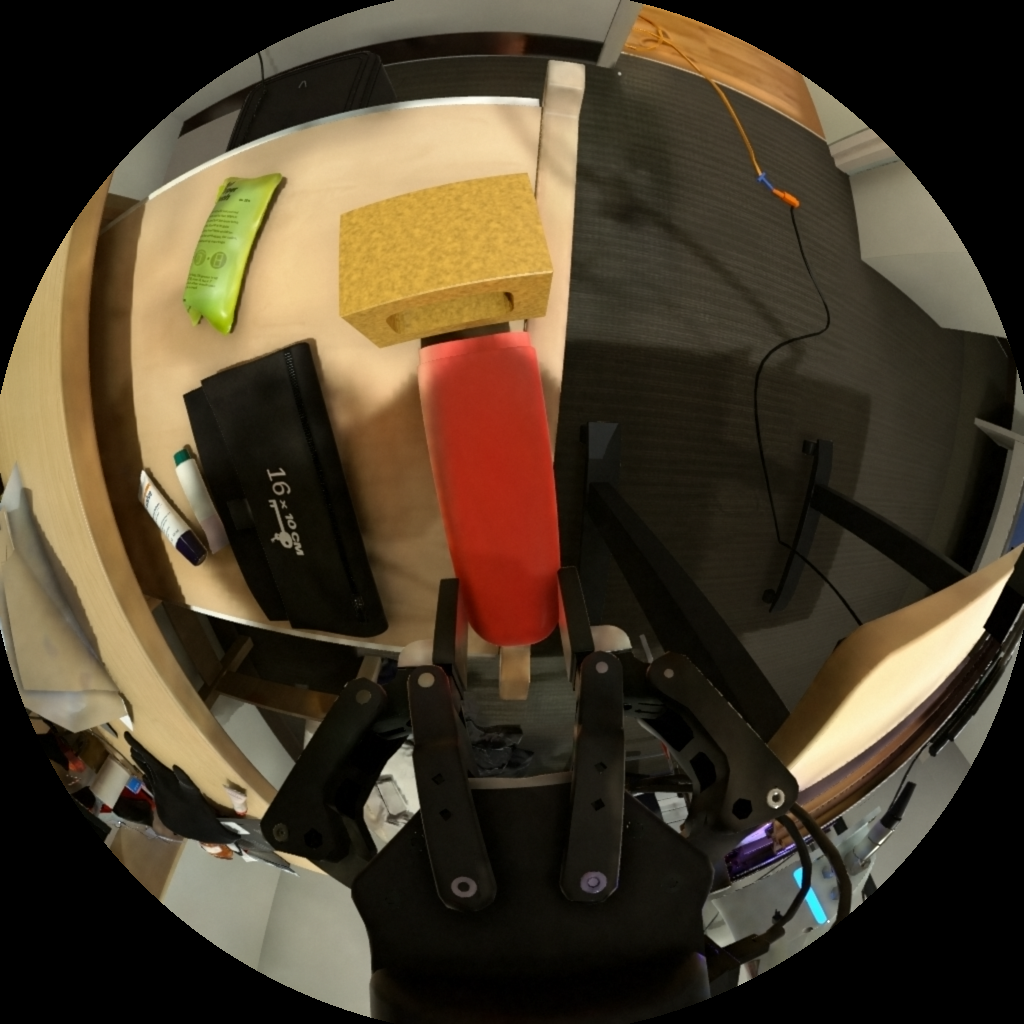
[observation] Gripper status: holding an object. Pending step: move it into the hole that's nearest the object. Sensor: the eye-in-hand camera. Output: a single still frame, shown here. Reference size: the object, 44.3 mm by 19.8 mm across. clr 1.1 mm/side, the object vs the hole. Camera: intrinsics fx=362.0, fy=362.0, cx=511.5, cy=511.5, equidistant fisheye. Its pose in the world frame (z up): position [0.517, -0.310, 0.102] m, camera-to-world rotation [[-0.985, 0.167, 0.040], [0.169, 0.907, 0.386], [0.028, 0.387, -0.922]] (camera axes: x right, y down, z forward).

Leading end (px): (474,345)
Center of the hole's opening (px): (450,313)
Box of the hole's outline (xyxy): [386, 291, 513, 333]
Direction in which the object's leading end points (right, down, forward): [-0.15, -0.98, -0.11]
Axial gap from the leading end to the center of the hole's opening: 11.8 mm
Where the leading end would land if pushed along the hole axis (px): (470,318)
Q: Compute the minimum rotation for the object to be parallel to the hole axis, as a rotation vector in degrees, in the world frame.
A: [0, 0, 0]
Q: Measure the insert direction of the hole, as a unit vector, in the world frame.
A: [-0.02, -0.96, -0.28]
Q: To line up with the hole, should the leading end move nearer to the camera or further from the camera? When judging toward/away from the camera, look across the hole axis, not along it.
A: Nearer
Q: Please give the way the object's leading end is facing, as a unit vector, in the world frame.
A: [-0.02, -0.96, -0.28]
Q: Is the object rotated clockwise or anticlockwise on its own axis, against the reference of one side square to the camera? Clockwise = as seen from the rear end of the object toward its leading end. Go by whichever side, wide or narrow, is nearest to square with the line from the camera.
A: Anticlockwise
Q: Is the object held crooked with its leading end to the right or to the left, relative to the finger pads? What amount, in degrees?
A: 3° left
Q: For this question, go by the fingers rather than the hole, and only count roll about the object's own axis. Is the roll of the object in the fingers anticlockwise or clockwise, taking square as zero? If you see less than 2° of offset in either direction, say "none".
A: none
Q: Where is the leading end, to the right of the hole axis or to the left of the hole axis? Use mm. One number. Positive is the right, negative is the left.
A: 7.0
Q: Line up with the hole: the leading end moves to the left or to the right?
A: Left
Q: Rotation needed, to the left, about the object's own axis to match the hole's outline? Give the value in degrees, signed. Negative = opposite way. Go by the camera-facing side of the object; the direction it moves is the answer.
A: 1
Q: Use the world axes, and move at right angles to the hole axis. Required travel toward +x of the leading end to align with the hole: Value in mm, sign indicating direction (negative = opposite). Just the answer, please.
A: 6.2
